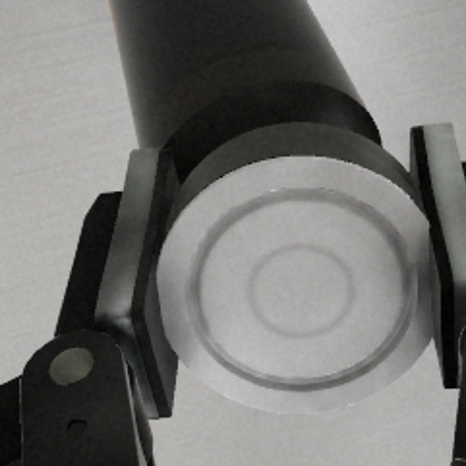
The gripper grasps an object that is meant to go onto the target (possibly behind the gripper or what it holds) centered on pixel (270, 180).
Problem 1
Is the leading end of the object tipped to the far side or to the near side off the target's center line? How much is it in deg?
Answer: 20 degrees to the far side
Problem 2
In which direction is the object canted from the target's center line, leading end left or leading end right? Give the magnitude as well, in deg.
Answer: 9 degrees right
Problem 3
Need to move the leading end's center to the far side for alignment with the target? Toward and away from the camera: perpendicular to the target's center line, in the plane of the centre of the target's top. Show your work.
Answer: Leading end at [299, 246], target at [270, 180]
Gap along the axis ≈ 18.0 mm
Pushed straight on, it lands at [271, 172]
Its miss has a component of 6.7 px to the near side
Scale that way ≈ 4.41 px/mm
Offset = 6.7 / 4.41 = 1.5 mm
Answer: Yes
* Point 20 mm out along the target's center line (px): [301, 264]
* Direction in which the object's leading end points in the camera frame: [-0.03, -0.31, 0.95]
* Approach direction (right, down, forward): [-0.28, -0.55, 0.79]
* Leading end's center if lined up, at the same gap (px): [298, 254]
